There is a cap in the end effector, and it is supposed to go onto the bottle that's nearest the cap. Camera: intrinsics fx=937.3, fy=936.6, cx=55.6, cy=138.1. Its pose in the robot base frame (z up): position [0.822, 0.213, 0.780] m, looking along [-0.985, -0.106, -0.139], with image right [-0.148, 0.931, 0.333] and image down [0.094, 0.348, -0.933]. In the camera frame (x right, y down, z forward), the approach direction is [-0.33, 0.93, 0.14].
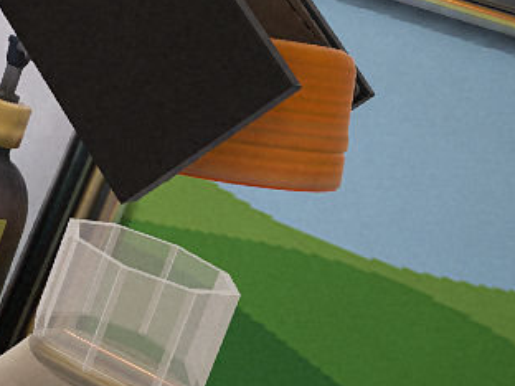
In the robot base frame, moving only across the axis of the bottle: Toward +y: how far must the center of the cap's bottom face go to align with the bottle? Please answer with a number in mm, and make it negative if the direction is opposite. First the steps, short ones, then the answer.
Move to the right ≈ -5.3 mm, along [0.05, 1.00, 0.00]
Move away from the viewer ≈ -4.2 mm, along [-1.00, 0.05, 0.00]
y: -5.3 × 1.0 + -4.2 × 0.05 = -5.5 mm
Final answer: -5.5
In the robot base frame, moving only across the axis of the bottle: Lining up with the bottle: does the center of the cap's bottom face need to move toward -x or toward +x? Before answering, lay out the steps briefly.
Move to the right ≈ -5.3 mm, along [0.05, 1.00, 0.00]
Move away from the viewer ≈ -4.2 mm, along [-1.00, 0.05, 0.00]
x: -5.3 × 0.05 + -4.2 × -1.0 = 3.9 mm
Final answer: +x
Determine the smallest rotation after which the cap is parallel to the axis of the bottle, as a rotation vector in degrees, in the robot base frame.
[-12, 1, 0]
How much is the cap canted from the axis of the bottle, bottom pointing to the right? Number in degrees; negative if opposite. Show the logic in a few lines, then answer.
Bottom at [224, 170]
10 mm back along its center line: [235, 101]
If it were straight, that would be at [250, 104]
The difference has a component of 15.0 px to the left
At about 7.18 px/mm, that's 15.0 / 7.18 = 2.1 mm
Its back end leans asin(2.1 / 10) = 12° that way, so its bottom points to the right
Final answer: 12
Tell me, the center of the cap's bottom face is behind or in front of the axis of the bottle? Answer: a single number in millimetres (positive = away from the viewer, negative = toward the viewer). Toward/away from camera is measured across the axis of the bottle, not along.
4.2
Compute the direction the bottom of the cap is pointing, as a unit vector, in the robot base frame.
[0.02, 0.21, -0.98]
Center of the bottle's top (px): [152, 255]
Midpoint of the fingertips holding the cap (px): [257, 138]
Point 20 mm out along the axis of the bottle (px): [202, 123]
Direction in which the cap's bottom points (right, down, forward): [-0.14, 0.99, 0.09]
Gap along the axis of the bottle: 14.4 mm
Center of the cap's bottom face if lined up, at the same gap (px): [188, 160]
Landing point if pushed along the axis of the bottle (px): [189, 263]
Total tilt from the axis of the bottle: 12°
